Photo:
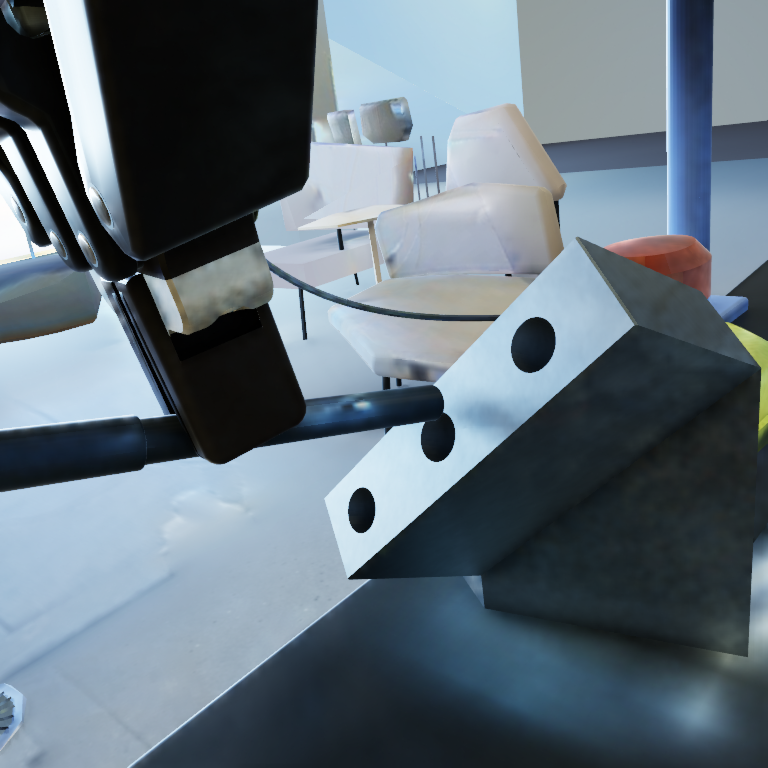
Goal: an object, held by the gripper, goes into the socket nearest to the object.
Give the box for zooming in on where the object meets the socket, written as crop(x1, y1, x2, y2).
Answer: crop(330, 350, 520, 540)
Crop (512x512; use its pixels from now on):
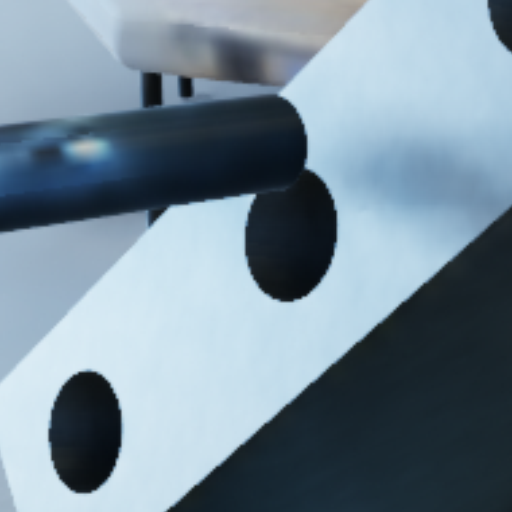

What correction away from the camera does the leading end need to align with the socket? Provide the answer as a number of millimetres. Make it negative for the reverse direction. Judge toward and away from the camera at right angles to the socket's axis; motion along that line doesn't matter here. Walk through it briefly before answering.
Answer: Leading end at (278, 141), socket at (289, 233)
Gap along the axis ≈ 4.4 mm
Pushed straight in, it lands at (314, 147)
Its miss has a component of 12.0 px nearer to the camera
Scale that way ≈ 7.77 px/mm
Offset = 12.0 / 7.77 = 1.5 mm
=> 1.5

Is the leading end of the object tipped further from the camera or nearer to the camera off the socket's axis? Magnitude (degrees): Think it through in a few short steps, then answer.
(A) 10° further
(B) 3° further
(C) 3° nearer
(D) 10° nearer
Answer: If it were straight, the object would be seen about 48° from end-on
It's seen about 51° from end-on
Its back end leans 51 - 48 = 3° further from the camera, so its leading end points nearer to the camera
=> C

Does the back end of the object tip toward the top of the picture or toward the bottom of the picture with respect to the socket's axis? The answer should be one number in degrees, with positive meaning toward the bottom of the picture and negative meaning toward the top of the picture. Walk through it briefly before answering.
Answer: Leading end at (278, 141)
20 mm back along its center line: (86, 167)
If it were straight, that would be at (94, 109)
The difference has a component of 58.2 px toward the bottom of the picture
At about 12.49 px/mm, that's 58.2 / 12.49 = 4.7 mm
Its back end leans asin(4.7 / 20) = 14° that way, so its leading end points toward the top of the picture
=> 14
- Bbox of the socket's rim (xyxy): [244, 166, 337, 301]
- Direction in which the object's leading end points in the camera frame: [0.81, -0.09, 0.58]
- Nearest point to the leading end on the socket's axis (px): (253, 228)
